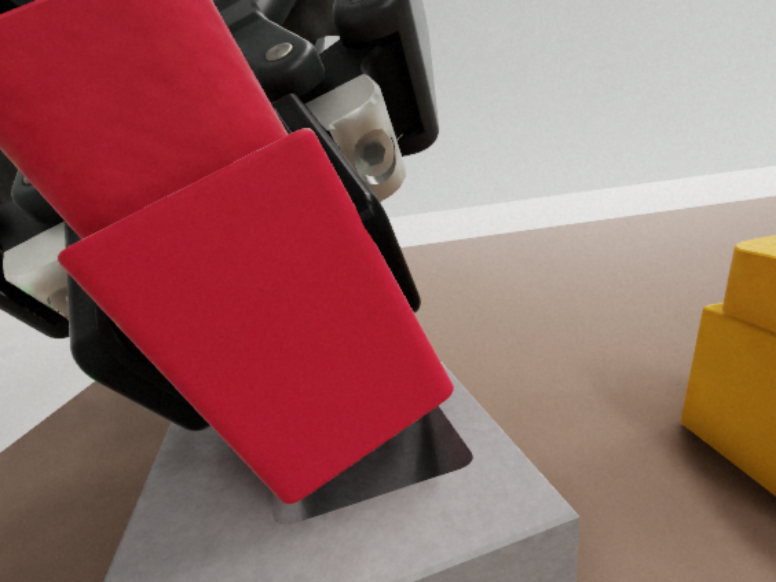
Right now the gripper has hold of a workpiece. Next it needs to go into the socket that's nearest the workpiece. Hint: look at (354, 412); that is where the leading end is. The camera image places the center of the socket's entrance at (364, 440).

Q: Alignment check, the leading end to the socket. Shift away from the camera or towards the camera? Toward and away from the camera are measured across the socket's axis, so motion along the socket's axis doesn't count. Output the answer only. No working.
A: Away
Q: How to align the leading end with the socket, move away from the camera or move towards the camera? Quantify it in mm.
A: Away, 2 mm
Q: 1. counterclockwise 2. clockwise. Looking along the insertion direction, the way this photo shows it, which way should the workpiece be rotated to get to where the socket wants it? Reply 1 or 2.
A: 2
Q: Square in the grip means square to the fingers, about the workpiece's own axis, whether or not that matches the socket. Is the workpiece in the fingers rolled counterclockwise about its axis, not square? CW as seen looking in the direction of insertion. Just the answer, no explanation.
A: Yes
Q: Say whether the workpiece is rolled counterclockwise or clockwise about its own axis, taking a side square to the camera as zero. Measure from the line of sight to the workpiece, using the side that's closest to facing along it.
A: Clockwise
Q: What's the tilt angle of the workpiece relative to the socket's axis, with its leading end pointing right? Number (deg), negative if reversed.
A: 18
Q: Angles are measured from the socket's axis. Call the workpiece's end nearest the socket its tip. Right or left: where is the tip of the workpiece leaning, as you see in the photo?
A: right
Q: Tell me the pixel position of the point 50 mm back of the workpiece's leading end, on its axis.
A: (130, 98)
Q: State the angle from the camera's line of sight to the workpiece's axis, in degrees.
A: 65 deg
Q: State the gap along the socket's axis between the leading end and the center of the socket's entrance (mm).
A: 7 mm
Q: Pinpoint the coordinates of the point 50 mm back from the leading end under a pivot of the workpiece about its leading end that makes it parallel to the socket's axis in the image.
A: (260, 57)
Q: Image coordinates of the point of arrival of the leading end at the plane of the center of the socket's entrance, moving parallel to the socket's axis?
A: (363, 445)
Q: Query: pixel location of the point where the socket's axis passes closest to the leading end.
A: (355, 407)
